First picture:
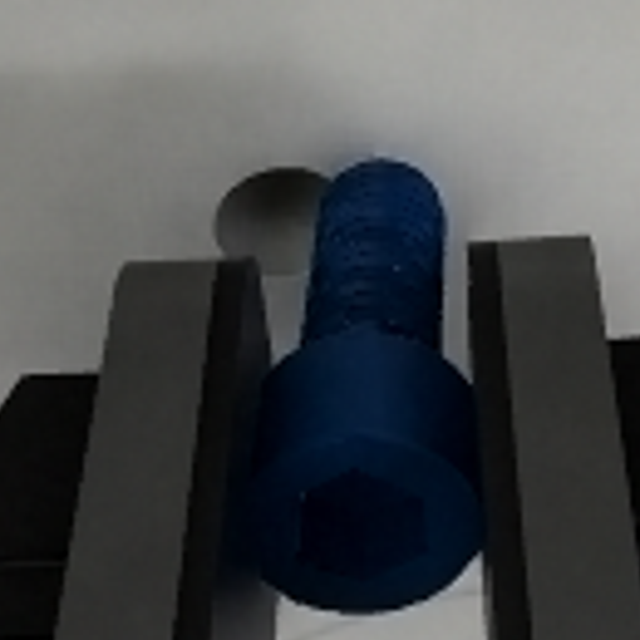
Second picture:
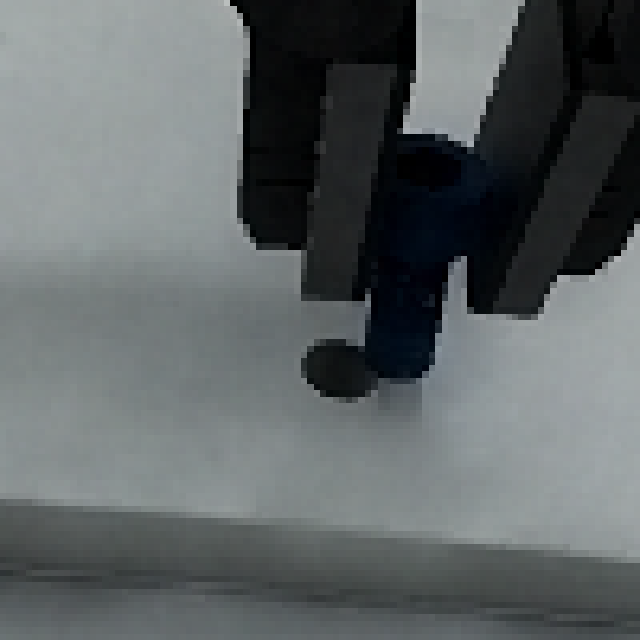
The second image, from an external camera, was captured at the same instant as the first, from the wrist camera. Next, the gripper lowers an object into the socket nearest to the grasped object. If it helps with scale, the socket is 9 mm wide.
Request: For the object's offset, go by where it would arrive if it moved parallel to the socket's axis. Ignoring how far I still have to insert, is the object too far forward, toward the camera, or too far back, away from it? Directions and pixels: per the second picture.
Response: It's too far back.
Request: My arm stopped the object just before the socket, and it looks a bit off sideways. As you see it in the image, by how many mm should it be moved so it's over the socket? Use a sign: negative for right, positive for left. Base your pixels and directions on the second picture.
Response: +5.9 mm
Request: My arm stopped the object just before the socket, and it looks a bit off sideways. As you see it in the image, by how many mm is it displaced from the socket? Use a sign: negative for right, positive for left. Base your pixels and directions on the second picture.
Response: -5.9 mm
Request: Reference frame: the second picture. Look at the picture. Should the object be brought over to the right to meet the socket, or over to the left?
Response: left
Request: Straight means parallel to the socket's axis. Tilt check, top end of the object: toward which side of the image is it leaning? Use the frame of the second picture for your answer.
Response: Left
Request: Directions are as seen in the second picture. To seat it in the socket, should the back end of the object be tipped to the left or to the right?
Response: right
